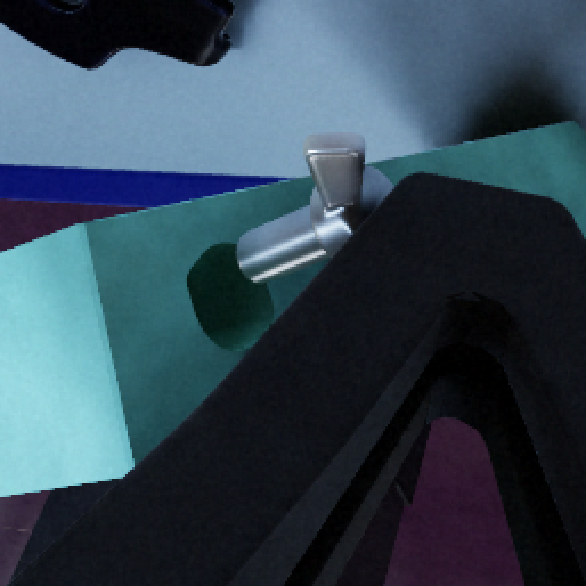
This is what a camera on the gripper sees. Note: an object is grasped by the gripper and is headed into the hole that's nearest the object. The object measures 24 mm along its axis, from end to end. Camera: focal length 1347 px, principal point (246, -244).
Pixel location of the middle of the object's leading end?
(252, 259)
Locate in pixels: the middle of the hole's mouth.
(231, 295)
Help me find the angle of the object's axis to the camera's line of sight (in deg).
45
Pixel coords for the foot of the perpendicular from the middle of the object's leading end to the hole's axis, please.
(262, 286)
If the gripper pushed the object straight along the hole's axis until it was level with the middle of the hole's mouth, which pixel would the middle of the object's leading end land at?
(220, 268)
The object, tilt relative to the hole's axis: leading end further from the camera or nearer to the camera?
nearer
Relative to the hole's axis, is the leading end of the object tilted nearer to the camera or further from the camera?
nearer
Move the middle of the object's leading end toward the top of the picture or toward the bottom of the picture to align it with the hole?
down
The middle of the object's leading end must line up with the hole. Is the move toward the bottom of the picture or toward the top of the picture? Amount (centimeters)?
0.3 cm down
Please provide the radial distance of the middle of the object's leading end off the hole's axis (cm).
0.3
